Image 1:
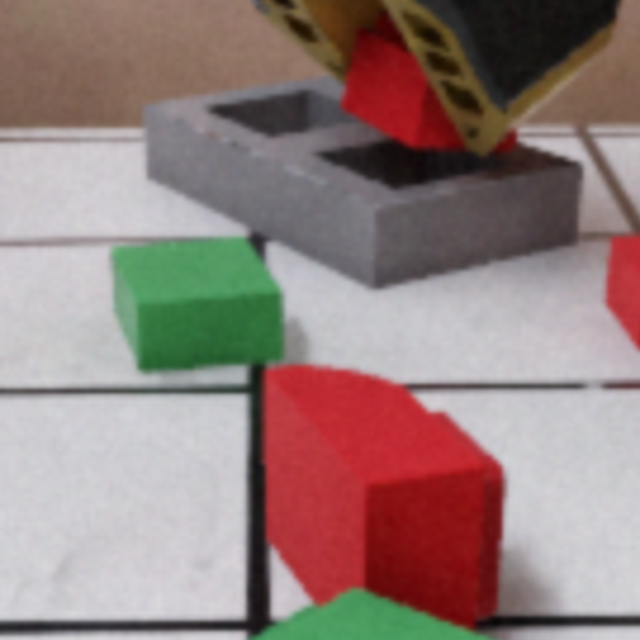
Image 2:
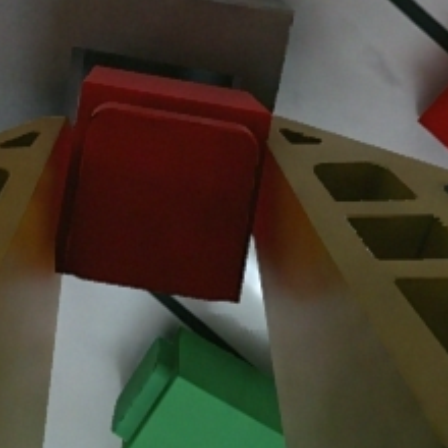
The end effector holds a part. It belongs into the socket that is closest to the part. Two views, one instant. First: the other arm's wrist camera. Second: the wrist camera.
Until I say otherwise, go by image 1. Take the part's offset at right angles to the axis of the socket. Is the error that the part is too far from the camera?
No
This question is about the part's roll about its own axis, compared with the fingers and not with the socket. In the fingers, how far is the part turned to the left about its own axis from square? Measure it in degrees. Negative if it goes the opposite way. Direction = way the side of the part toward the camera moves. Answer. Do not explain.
+10
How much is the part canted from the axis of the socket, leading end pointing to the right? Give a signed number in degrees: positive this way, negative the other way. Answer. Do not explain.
-10
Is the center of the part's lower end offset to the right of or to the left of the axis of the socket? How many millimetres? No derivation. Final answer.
3 mm right
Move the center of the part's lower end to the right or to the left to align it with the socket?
left
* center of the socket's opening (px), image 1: [411, 159]
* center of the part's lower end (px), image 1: [426, 129]
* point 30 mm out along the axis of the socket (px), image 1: [416, 31]
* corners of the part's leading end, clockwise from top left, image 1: [339, 108], [439, 112], [514, 150], [412, 148]
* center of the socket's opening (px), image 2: [142, 141]
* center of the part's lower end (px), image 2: [158, 155]
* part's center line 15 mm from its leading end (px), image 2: [160, 183]
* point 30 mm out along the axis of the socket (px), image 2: [120, 223]
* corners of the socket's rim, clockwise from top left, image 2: [72, 46], [242, 77], [211, 233], [51, 200]
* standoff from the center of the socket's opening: 8 mm
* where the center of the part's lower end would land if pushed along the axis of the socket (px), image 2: [161, 138]
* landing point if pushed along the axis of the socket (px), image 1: [425, 162]
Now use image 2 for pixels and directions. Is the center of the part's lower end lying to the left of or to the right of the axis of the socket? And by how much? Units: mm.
4 mm right
